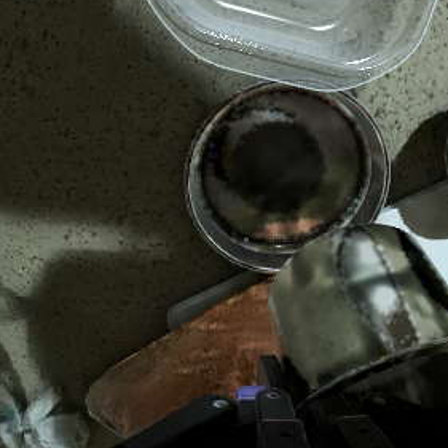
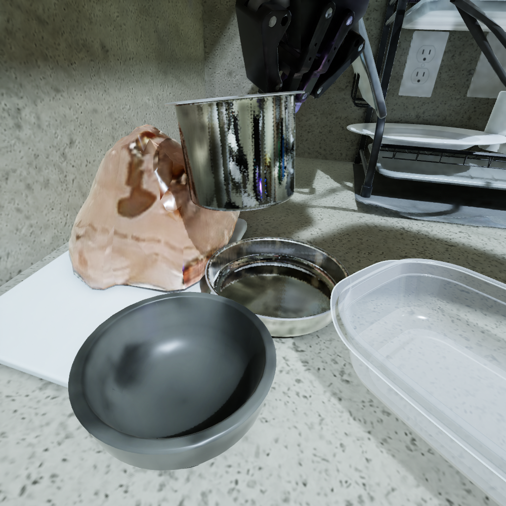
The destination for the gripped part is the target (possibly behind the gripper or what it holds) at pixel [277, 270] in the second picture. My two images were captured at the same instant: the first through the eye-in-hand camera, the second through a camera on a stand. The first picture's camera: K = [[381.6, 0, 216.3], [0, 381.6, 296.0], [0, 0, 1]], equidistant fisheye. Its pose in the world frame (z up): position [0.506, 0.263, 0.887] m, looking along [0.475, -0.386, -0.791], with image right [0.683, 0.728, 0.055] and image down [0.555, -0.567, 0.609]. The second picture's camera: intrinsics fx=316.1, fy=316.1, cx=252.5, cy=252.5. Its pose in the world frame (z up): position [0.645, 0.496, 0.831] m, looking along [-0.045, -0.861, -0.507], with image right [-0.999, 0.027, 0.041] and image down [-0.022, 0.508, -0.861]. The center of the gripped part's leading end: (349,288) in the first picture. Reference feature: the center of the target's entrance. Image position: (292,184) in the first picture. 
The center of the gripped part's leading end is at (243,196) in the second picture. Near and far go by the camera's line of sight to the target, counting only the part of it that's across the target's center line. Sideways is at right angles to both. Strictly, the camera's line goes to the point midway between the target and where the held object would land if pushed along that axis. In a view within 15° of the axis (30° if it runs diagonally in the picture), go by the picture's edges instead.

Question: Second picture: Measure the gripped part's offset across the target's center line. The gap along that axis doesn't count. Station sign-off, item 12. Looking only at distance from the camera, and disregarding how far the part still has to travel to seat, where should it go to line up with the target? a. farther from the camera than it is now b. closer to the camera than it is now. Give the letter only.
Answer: b
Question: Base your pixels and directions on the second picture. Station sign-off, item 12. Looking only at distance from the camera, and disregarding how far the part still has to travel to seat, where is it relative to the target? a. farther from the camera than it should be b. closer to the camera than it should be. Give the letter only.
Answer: a
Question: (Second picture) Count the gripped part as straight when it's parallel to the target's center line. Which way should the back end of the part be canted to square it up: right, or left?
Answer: It should be canted right.
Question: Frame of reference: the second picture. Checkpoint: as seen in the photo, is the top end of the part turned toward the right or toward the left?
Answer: left
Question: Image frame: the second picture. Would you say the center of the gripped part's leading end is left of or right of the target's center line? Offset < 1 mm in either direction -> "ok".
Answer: Left
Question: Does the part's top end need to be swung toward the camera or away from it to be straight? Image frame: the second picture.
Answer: The top end needs to be swung toward the camera.
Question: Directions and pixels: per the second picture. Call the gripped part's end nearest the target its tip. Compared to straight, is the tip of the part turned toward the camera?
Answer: Yes
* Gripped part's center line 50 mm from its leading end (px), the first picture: (379,367)
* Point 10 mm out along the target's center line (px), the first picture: (296,190)
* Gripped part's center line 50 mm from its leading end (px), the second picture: (238,133)
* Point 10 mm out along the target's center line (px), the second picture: (278,261)
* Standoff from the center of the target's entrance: 69.4 mm
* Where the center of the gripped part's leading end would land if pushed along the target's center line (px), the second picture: (241,265)
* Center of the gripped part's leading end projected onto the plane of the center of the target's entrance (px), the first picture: (314,226)
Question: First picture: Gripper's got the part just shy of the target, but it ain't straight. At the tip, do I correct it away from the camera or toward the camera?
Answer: Away
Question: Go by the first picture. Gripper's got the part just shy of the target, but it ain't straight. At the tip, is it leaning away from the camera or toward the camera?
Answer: Toward
